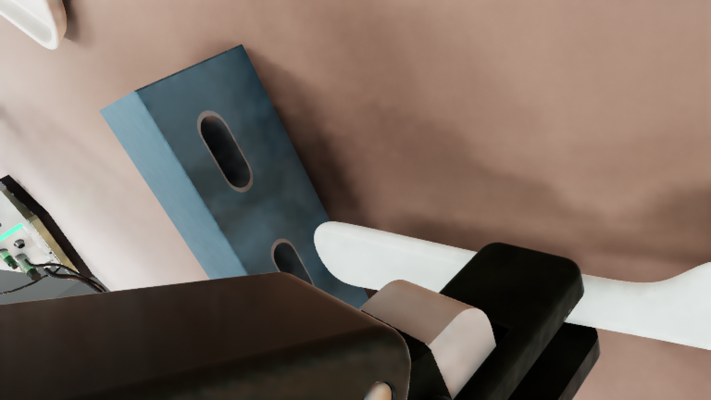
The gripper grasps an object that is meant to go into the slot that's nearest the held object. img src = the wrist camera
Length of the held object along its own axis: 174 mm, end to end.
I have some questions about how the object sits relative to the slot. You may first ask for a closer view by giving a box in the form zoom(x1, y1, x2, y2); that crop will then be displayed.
zoom(210, 80, 530, 400)
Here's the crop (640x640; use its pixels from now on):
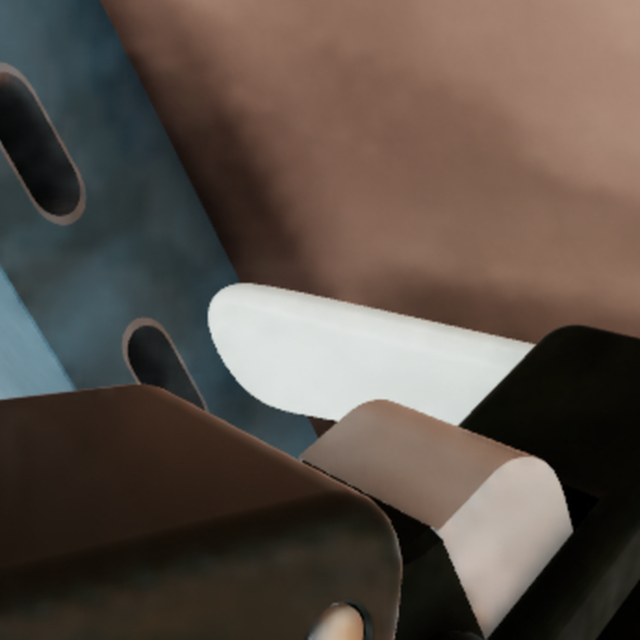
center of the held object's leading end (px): (221, 339)
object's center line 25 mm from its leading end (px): (332, 361)
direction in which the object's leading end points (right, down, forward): [-0.71, -0.05, 0.70]
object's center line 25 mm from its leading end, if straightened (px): (325, 356)
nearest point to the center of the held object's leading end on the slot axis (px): (227, 399)
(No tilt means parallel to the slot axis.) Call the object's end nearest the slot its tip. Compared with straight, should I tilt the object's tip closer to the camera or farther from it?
Farther from the camera.
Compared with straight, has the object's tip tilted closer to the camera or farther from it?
Closer to the camera.
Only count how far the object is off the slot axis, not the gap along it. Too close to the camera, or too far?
Too close.
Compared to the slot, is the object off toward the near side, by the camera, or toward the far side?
Toward the near side, 4.0 mm.
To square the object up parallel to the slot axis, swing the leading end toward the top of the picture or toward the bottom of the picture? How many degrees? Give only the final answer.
down, 1 degree
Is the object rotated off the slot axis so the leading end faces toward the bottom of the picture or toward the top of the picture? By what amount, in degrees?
up, 1 degree
